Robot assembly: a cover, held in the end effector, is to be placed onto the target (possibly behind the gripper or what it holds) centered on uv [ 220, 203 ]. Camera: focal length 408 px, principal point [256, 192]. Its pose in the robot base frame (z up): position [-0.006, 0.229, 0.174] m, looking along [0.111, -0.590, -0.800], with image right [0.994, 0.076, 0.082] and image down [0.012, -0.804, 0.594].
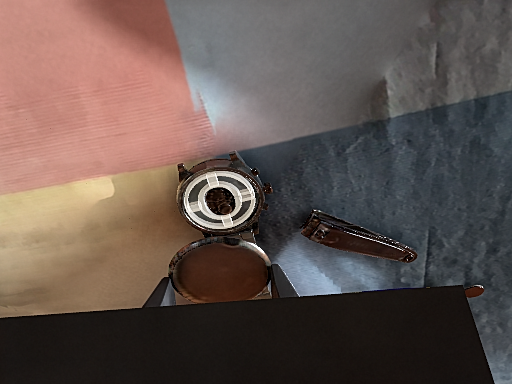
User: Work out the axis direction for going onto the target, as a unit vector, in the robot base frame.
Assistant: [0.00, 0.00, -1.00]

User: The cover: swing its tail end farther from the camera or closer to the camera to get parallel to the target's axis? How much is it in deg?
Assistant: closer, 1°

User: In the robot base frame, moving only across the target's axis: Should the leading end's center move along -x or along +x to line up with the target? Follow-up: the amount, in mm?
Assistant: +x, 0.6 mm

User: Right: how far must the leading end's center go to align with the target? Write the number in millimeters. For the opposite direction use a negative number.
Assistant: +0.2

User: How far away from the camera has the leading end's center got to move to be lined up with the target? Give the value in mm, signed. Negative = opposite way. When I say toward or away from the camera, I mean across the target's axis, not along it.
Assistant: +10.3

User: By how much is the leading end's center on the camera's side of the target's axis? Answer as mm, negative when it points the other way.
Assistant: +10.3

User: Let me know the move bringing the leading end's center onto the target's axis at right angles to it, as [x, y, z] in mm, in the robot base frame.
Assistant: [0.6, -10.3, 0.0]
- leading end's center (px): [220, 272]
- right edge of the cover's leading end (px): [271, 271]

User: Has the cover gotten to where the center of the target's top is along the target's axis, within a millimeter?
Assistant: no
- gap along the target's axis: 56.0 mm
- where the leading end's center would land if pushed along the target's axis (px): [219, 186]
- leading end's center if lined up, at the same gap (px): [221, 290]
